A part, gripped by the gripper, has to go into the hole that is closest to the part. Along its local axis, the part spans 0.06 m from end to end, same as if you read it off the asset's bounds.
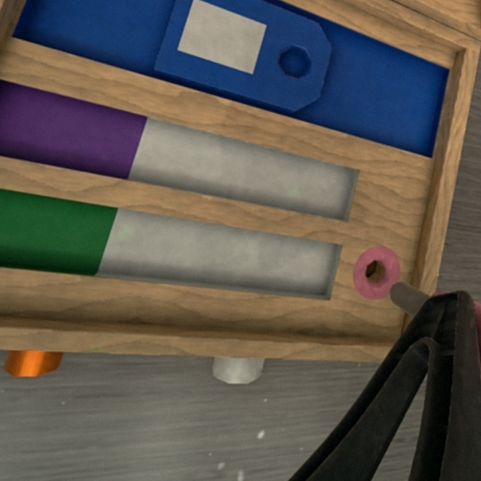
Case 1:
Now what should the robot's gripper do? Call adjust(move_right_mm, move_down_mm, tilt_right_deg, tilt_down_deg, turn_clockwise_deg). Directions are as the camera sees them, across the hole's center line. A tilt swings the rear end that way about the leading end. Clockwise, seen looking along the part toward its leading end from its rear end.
adjust(4.8, 1.1, 4, 4, 0)
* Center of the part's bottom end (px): (396, 290)
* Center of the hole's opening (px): (377, 272)
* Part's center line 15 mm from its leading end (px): (415, 302)
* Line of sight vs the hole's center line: 29.3°
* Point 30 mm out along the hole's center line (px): (413, 295)
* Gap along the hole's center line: 26.1 mm
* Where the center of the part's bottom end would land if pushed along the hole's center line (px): (366, 271)
